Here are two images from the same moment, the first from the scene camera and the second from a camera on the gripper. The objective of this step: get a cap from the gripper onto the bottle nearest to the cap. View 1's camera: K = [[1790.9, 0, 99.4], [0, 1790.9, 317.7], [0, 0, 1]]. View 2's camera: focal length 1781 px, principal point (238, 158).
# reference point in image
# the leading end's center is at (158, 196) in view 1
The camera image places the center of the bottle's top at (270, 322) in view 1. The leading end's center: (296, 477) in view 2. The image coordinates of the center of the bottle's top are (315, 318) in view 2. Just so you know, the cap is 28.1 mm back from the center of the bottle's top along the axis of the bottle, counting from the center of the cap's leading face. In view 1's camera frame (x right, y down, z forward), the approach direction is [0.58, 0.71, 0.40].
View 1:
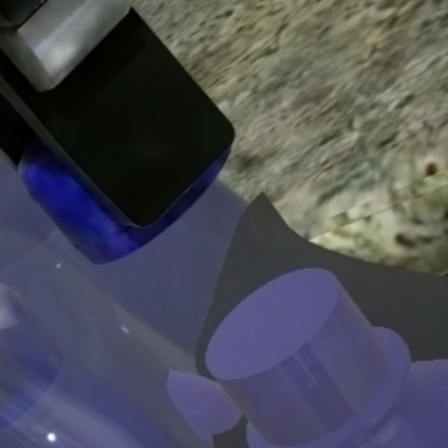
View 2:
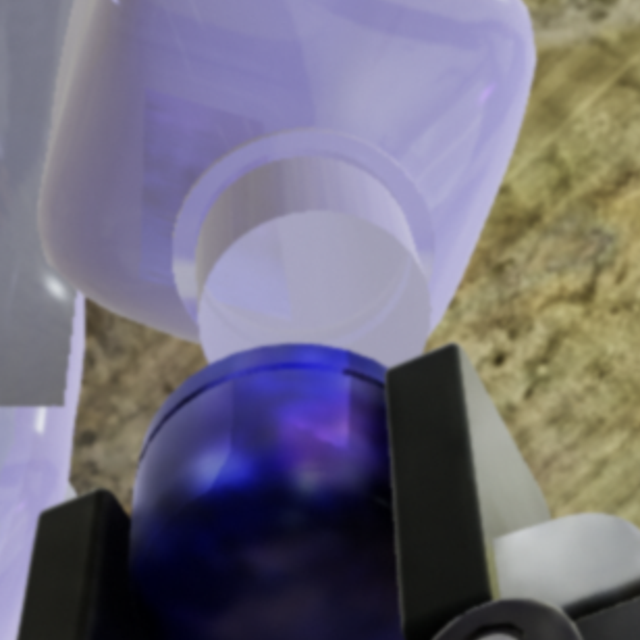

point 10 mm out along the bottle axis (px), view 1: (237, 278)
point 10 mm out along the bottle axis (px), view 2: (322, 361)
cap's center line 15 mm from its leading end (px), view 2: (297, 579)
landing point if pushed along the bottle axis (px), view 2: (279, 342)
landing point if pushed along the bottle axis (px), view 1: (253, 320)
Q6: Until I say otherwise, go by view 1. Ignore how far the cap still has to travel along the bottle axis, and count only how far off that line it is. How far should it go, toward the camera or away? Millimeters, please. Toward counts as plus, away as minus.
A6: +4.4 mm
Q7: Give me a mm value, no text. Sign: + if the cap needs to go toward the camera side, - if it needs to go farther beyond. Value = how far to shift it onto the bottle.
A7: 4.4
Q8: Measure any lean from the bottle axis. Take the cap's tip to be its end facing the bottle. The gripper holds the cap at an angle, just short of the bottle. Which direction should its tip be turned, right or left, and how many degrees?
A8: Left, 4.2 degrees
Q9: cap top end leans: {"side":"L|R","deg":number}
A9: {"side":"L","deg":4.2}
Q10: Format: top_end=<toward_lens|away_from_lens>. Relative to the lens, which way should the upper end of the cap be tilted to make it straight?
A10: top_end=toward_lens
